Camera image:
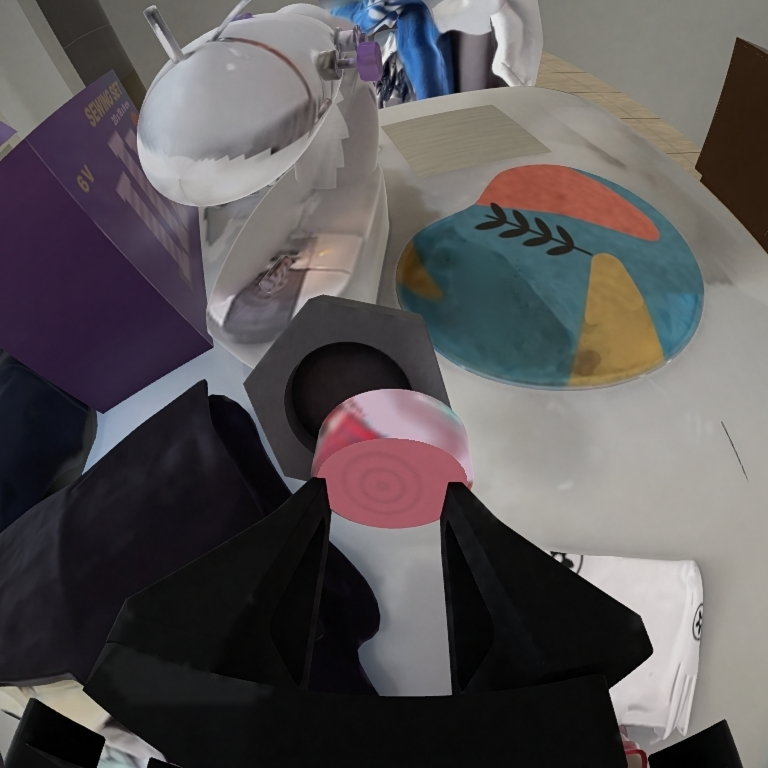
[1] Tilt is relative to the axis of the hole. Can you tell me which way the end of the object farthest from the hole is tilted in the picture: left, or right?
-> Right

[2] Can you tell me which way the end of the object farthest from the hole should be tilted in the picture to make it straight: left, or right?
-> Left

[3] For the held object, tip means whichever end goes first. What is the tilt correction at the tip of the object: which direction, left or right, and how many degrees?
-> Right, 4°

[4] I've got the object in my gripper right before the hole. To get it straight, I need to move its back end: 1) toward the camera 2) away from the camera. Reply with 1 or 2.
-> 1

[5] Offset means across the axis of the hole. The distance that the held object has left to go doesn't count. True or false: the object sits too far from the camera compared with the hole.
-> True

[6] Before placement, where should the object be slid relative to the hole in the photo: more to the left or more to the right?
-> It should be slid more to the left.

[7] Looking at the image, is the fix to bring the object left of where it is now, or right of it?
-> The fix is to bring it left.

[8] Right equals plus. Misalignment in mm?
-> 17 mm
